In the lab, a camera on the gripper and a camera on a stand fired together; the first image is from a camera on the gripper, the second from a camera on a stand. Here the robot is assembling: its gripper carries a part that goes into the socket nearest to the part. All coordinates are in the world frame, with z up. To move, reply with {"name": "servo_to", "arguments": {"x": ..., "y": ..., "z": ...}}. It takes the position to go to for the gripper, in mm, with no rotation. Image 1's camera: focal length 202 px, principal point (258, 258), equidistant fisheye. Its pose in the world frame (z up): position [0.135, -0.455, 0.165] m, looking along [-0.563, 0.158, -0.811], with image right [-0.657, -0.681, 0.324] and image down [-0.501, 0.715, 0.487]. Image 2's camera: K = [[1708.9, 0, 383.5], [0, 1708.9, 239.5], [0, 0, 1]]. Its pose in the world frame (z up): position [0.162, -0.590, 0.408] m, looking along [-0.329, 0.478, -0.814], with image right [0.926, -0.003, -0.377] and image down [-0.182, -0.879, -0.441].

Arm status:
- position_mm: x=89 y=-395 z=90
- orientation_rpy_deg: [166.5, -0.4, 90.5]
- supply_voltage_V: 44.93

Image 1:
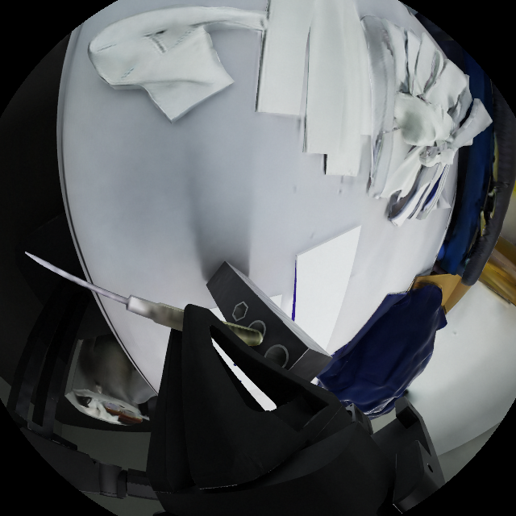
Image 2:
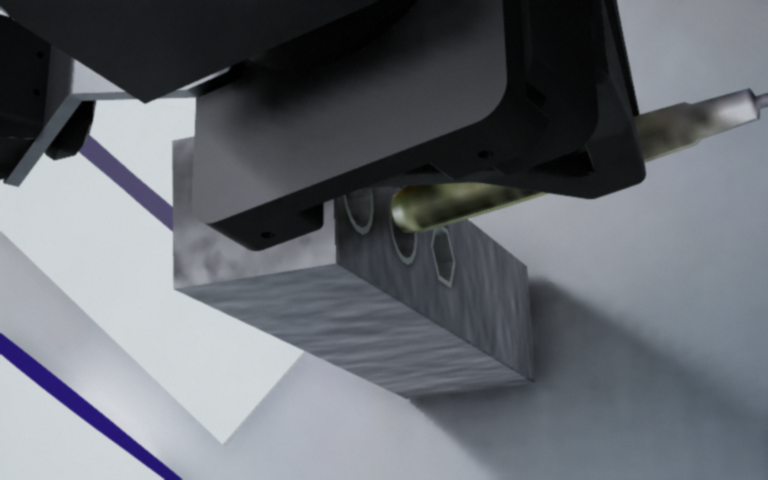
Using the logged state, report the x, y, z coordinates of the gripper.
x=89 y=-395 z=90
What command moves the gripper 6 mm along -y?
{"name": "servo_to", "arguments": {"x": 89, "y": -401, "z": 90}}
